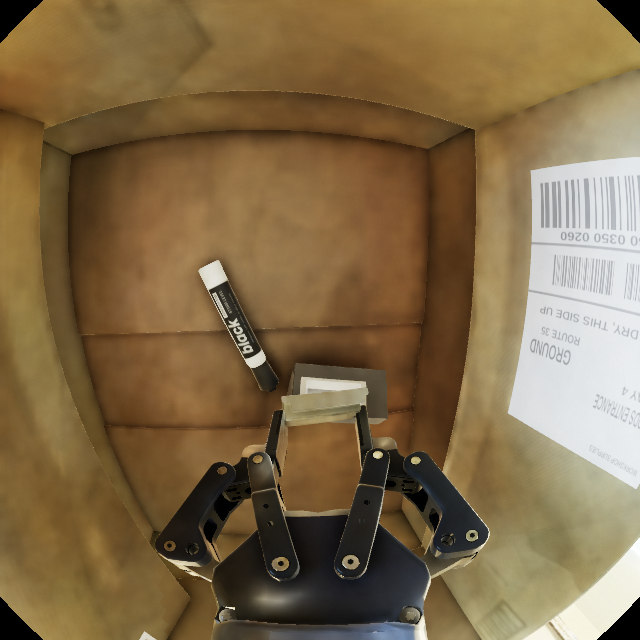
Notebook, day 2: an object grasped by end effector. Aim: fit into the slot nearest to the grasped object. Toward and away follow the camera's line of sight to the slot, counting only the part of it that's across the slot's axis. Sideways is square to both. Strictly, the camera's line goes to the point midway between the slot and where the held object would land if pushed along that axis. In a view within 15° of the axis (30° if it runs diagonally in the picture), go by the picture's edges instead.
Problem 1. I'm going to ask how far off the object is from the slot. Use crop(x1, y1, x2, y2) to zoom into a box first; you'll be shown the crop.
crop(220, 310, 410, 500)
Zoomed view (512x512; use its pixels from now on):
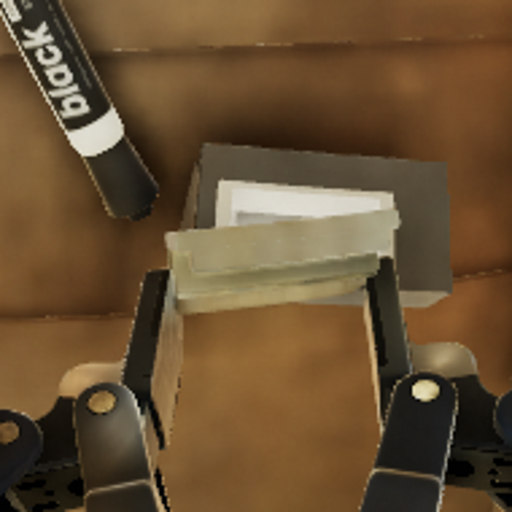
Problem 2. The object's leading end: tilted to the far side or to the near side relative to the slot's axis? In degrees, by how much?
far side, 12°
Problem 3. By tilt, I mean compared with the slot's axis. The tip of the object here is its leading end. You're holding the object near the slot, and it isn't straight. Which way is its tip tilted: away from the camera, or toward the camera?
away
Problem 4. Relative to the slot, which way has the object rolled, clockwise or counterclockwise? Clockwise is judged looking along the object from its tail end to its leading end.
counterclockwise
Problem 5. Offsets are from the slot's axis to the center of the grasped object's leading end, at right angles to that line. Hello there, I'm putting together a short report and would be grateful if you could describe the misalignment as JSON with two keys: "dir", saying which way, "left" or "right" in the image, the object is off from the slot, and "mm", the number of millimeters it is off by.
{"dir": "left", "mm": 5.8}
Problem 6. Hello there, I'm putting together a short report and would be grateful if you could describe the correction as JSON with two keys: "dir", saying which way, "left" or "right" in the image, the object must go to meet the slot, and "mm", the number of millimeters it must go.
{"dir": "right", "mm": 5.8}
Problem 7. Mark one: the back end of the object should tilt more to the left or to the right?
left
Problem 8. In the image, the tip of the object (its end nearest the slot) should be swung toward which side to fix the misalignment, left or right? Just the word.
right
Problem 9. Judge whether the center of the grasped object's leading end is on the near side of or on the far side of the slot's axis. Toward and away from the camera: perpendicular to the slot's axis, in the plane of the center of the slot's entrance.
near side
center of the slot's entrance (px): [306, 227]
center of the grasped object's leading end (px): [259, 264]
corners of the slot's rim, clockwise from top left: [232, 187], [380, 198], [380, 265], [228, 256]
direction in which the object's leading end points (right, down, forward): [-0.17, 0.26, 0.95]
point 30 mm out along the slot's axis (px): [325, 195]
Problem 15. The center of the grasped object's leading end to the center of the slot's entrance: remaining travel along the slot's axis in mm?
Can't tell exactly from this far: about 29 to 53 mm. A closer look would help.
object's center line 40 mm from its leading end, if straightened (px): [282, 218]
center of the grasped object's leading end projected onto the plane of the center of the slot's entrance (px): [245, 292]
